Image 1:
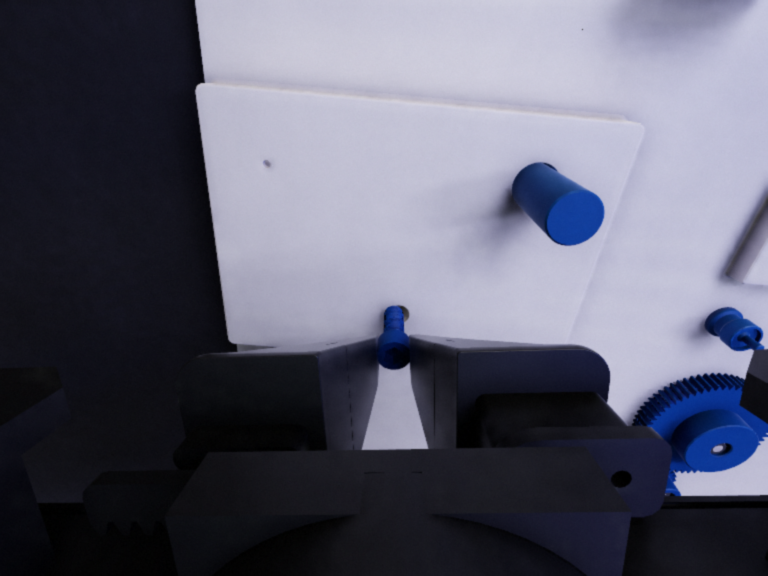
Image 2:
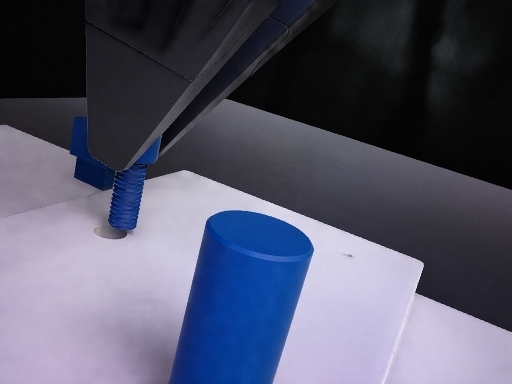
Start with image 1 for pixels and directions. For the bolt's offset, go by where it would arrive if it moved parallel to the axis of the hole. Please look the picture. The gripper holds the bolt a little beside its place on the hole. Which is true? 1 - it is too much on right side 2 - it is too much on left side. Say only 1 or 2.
2
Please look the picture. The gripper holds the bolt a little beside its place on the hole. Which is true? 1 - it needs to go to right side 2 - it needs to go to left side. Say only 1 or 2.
1
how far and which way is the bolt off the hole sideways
2 mm left
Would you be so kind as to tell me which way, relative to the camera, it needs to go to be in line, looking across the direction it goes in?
Away from the camera
